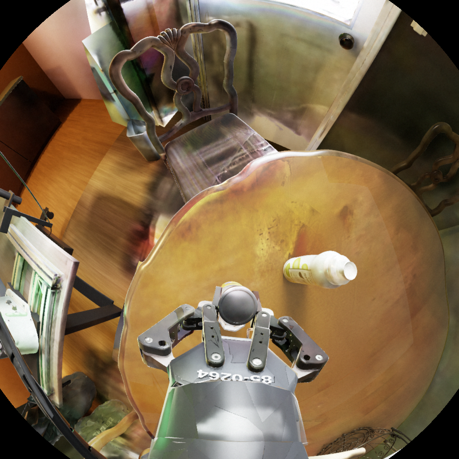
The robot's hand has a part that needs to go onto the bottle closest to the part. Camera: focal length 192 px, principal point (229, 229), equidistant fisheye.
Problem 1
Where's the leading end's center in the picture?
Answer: (237, 303)
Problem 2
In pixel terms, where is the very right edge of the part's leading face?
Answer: (255, 302)
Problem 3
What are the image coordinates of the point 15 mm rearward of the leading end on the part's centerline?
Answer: (237, 306)
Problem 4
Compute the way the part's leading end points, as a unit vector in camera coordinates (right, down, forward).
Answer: [0.01, 0.20, 0.98]
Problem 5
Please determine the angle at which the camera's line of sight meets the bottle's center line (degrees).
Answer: 15 degrees
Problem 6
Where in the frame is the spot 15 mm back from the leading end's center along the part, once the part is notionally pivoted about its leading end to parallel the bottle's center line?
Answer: (238, 306)
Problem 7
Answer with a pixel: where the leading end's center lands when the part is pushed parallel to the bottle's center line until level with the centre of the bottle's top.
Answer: (236, 301)
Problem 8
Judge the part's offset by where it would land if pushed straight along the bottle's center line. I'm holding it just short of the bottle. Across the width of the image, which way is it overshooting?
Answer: To the right.
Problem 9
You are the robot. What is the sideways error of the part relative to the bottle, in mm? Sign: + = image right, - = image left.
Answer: +4.1 mm
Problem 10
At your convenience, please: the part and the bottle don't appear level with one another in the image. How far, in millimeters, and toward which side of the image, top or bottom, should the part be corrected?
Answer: Toward the bottom, 18.5 mm
